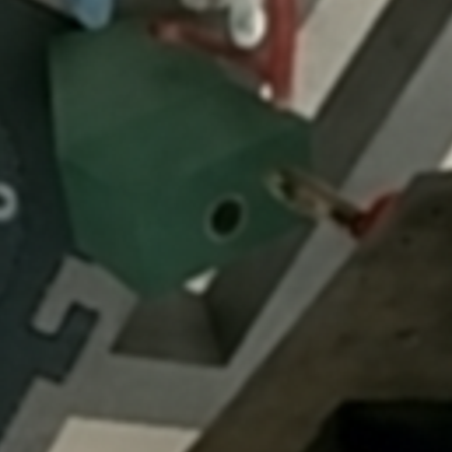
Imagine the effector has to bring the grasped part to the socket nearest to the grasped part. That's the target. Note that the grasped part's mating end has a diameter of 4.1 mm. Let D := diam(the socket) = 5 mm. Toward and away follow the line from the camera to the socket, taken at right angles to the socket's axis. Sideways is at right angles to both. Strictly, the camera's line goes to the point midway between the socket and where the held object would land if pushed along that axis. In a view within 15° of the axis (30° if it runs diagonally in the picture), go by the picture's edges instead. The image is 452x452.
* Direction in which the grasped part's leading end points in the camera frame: [-0.70, -0.41, 0.58]
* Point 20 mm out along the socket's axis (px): [340, 288]
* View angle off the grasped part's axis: 48°
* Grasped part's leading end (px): [269, 173]
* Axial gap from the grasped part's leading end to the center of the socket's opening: 2.2 mm
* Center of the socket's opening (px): [226, 217]
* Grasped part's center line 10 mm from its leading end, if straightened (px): [326, 205]
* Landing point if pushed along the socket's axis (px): [258, 167]
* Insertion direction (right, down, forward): [-0.68, -0.38, 0.63]
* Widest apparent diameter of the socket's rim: 43 px
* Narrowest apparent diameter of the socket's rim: 31 px
